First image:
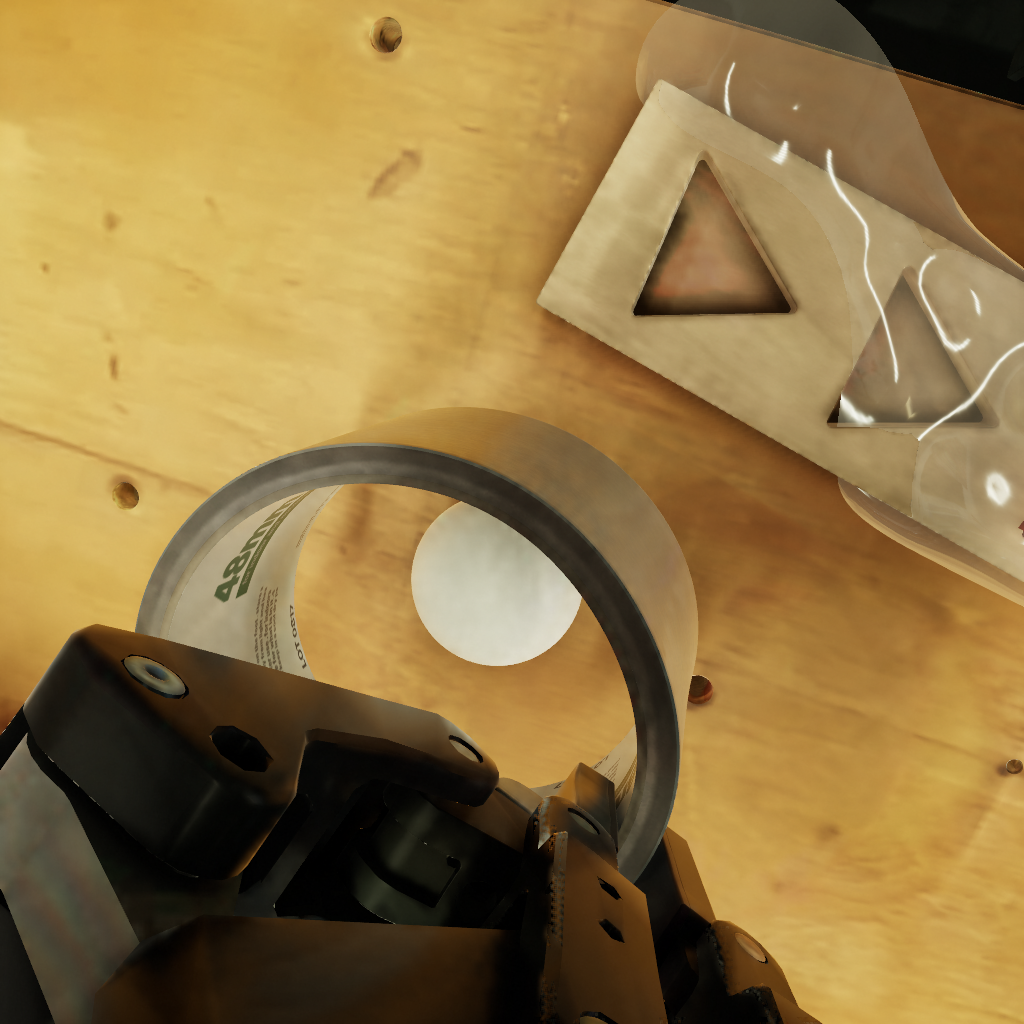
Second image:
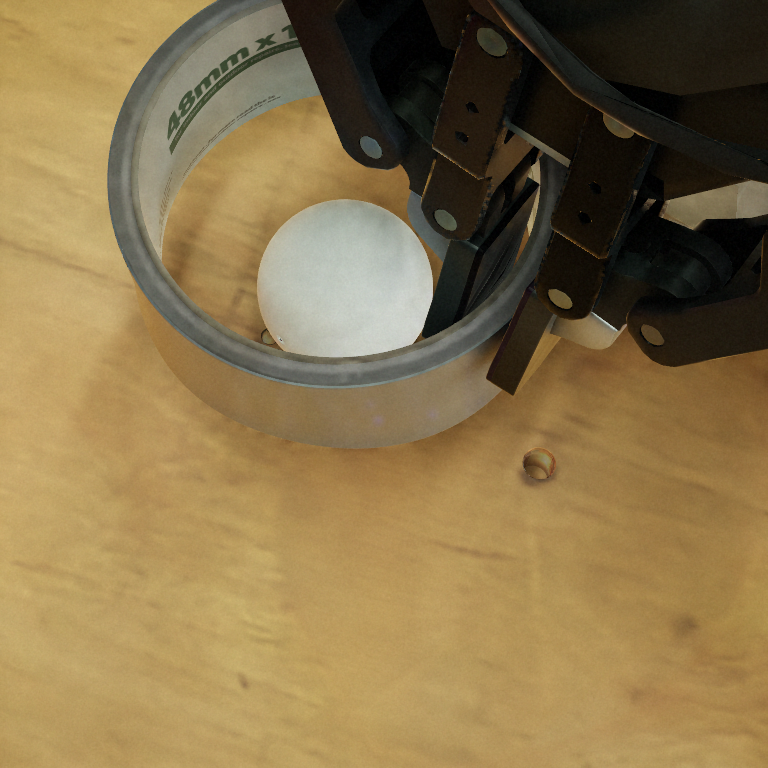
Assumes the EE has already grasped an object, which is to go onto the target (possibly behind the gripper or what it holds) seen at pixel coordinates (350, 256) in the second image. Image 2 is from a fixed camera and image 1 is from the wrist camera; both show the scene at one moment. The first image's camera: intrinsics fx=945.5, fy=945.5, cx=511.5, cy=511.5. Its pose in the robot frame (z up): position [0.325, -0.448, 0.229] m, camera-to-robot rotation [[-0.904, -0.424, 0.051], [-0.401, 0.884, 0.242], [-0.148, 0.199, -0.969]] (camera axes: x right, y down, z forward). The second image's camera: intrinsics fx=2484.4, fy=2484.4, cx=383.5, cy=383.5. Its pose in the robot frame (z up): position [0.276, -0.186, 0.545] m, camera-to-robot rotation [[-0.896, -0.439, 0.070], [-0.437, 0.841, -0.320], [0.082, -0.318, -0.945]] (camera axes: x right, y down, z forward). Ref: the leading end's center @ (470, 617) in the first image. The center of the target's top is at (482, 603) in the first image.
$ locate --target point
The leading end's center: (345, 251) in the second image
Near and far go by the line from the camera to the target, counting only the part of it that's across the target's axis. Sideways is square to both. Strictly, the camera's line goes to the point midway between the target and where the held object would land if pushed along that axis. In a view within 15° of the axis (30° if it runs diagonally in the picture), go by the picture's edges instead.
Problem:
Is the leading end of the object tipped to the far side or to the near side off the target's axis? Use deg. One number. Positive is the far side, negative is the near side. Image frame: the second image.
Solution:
2
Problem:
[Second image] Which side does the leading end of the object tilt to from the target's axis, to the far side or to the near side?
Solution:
far side
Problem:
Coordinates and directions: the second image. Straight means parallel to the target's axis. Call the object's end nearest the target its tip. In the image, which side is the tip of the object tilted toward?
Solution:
Right
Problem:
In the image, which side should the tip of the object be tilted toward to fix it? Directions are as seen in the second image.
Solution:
Left
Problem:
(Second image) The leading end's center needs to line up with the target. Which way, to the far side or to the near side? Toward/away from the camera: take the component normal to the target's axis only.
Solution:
far side
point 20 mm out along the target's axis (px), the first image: (464, 633)
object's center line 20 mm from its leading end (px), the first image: (439, 651)
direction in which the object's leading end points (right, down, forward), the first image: [0.25, -0.21, 0.94]
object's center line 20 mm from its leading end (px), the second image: (342, 217)
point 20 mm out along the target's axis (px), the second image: (357, 221)
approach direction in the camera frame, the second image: [-0.08, 0.32, 0.94]
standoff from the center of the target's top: 5.9 mm
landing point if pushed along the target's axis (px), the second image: (344, 261)
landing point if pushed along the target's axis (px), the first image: (476, 609)
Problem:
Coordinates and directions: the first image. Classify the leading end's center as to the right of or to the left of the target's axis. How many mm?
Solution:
left, 0.6 mm
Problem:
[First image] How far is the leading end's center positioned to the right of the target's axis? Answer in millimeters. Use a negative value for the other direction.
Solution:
-0.6
